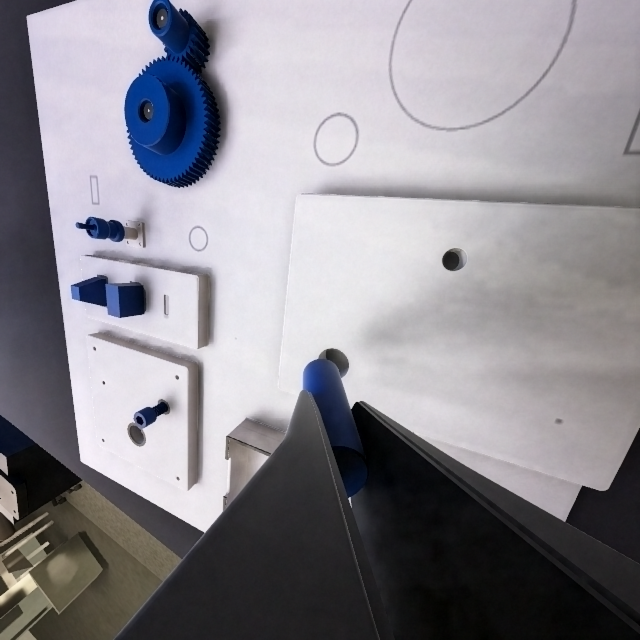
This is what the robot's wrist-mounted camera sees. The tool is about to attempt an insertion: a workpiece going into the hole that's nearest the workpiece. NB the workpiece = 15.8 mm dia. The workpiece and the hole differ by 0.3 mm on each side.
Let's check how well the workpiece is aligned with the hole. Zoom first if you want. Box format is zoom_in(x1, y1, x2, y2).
zoom_in(160, 290, 370, 500)
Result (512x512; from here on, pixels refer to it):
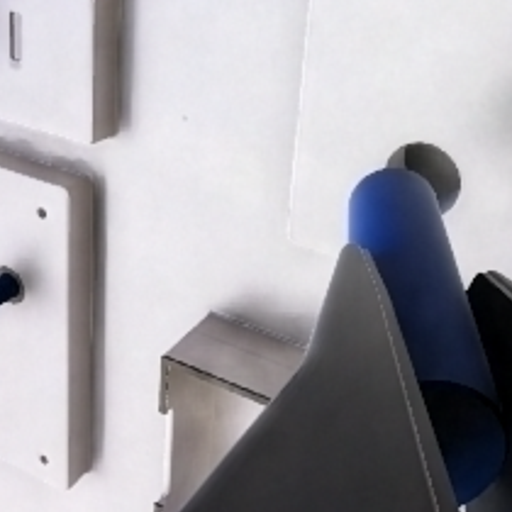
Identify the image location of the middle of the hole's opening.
(421, 180)
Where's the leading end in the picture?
(392, 207)
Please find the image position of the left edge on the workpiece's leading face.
(347, 210)
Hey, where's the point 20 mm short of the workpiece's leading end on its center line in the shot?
(402, 274)
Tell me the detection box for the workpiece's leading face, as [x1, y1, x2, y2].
[347, 166, 436, 247]
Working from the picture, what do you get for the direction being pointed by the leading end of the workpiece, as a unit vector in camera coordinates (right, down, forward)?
[-0.07, -0.25, 0.97]
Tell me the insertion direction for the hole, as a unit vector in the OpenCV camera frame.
[0.33, -0.18, 0.93]
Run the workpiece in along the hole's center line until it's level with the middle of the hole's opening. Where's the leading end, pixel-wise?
(426, 166)
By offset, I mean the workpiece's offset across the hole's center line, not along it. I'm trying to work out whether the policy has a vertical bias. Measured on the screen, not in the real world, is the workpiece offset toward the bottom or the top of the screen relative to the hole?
Top
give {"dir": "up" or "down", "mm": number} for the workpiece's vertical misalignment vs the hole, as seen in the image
{"dir": "up", "mm": 3.3}
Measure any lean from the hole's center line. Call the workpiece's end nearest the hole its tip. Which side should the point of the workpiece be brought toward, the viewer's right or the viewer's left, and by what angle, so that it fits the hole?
The viewer's right, 22.8°
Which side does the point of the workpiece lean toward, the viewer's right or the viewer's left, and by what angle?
The viewer's left, 22.8°
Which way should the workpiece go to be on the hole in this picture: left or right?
left
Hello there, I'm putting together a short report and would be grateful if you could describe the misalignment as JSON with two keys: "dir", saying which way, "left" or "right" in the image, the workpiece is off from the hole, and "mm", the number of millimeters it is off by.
{"dir": "right", "mm": 0.9}
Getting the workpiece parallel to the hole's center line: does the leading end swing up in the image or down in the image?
down
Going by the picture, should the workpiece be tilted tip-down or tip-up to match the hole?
tip-down
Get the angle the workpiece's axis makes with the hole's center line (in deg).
23.1
